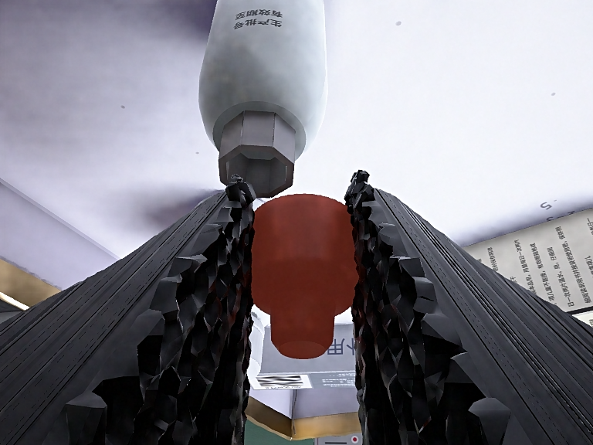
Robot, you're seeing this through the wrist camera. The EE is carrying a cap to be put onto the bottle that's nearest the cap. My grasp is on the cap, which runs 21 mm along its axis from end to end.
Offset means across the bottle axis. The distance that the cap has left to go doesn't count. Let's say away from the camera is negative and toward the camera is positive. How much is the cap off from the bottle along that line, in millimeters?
-1 mm
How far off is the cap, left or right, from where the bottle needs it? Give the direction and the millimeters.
9 mm right
